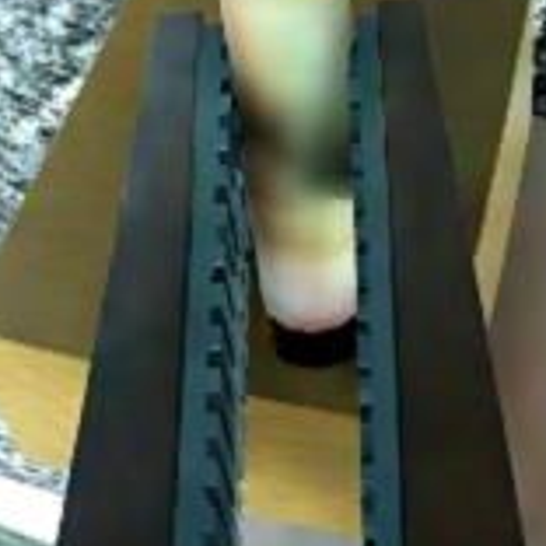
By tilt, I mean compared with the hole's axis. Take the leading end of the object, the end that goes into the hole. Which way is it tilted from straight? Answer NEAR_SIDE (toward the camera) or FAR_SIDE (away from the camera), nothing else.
NEAR_SIDE

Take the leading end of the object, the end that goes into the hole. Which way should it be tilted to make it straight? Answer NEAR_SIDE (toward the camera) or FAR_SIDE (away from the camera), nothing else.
FAR_SIDE

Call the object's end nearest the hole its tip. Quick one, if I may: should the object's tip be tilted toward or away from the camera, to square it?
Away

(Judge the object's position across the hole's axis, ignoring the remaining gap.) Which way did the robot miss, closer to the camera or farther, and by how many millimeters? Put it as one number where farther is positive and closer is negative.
+3 mm
